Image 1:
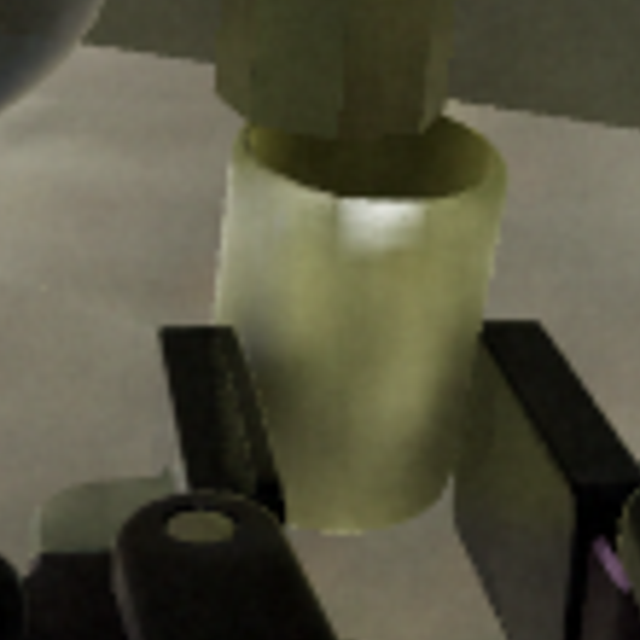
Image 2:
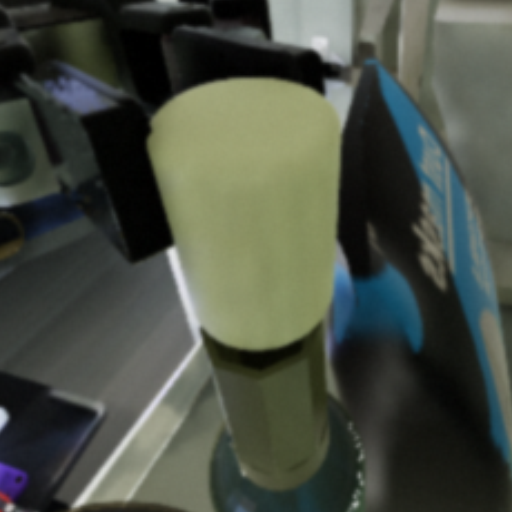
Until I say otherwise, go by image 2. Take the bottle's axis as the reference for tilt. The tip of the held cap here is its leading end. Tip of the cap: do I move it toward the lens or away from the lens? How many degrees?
Toward the lens, 4°
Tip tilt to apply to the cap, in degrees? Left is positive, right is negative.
-3°
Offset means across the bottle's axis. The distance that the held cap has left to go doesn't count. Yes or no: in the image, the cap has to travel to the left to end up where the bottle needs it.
Yes
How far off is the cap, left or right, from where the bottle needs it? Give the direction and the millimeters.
1.3 mm right
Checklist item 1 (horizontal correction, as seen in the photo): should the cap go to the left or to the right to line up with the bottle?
Left
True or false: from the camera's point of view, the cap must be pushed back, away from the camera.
False
